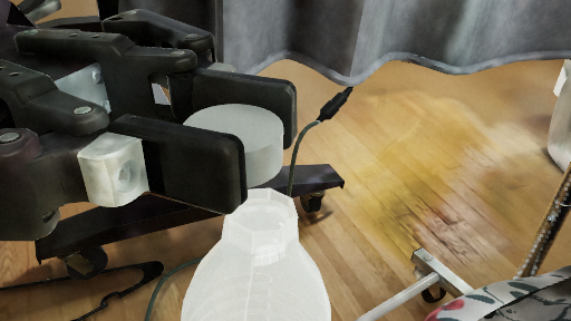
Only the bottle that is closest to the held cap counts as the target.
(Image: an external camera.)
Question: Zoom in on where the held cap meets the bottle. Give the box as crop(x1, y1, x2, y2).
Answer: crop(160, 50, 390, 280)
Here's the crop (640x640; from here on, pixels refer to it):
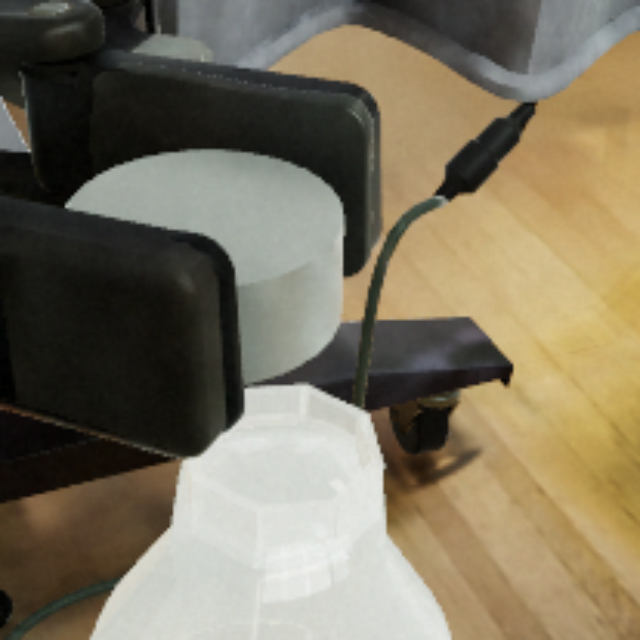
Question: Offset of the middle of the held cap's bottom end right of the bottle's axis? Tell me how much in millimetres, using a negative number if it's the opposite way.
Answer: -9.0
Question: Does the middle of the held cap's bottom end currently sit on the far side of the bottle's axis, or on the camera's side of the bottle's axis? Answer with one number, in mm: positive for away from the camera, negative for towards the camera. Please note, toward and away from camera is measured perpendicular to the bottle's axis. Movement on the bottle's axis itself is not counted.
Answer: -1.2
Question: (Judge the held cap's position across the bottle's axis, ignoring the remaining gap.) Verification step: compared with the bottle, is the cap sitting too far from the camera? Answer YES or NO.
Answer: NO
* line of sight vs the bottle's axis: 49.6°
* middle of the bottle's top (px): (283, 445)
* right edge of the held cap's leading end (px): (341, 307)
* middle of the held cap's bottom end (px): (208, 308)
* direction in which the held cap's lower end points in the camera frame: [-0.03, 0.84, 0.55]
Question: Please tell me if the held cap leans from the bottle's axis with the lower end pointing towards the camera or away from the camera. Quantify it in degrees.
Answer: 1.4° towards
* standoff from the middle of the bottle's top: 20.4 mm
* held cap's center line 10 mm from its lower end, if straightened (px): (208, 230)
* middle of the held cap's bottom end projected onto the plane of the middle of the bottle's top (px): (207, 450)
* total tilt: 2.5°
